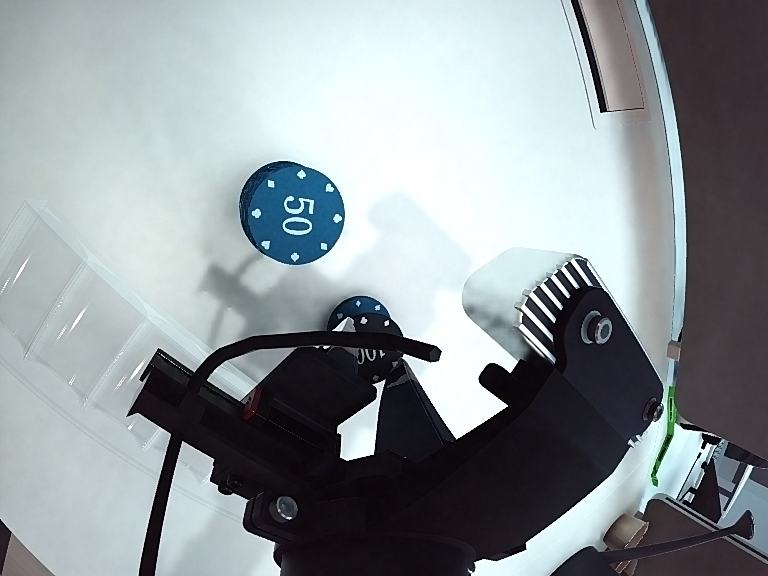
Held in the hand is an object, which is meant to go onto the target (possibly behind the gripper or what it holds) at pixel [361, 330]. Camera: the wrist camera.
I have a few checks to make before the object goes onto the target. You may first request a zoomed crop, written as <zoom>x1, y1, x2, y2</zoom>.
<zoom>270, 220, 440, 390</zoom>
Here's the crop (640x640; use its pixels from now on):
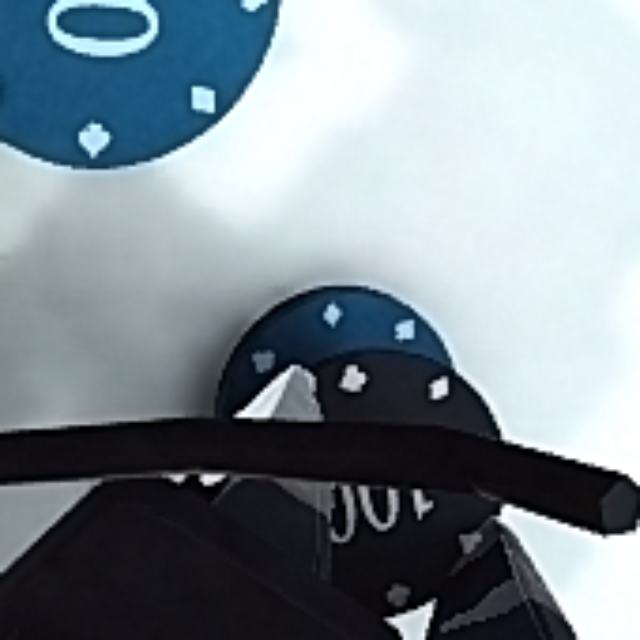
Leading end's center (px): (369, 484)
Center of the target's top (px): (344, 416)
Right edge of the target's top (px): (460, 400)
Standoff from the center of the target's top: 23.0 mm
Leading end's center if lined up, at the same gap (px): (404, 466)
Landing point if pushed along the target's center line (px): (312, 432)

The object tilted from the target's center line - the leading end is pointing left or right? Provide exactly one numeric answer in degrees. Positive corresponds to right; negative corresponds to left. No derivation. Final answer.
+4

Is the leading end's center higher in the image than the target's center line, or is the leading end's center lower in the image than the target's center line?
Lower
